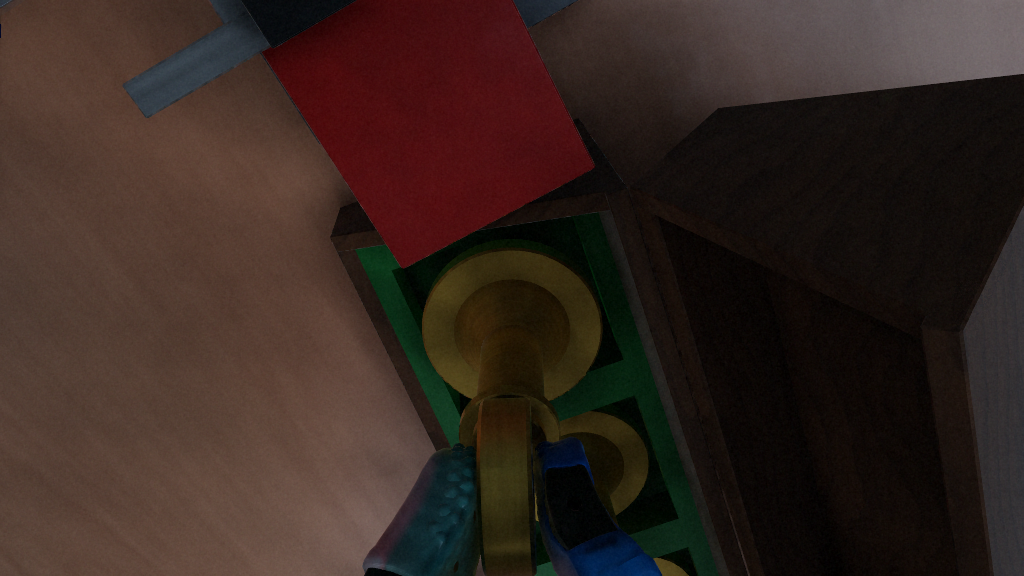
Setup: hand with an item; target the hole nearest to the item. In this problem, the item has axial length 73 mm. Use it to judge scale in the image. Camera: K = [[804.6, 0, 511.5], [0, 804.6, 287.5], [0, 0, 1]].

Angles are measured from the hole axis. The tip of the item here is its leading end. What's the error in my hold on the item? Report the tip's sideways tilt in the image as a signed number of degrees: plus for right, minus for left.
5°
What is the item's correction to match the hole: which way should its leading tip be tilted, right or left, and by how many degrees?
Left, 5 degrees
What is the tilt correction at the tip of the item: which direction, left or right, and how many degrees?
Left, 5°
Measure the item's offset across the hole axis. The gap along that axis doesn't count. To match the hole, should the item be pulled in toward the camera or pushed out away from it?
Pushed out
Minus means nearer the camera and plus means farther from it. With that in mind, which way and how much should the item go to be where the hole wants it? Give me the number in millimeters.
+3 mm
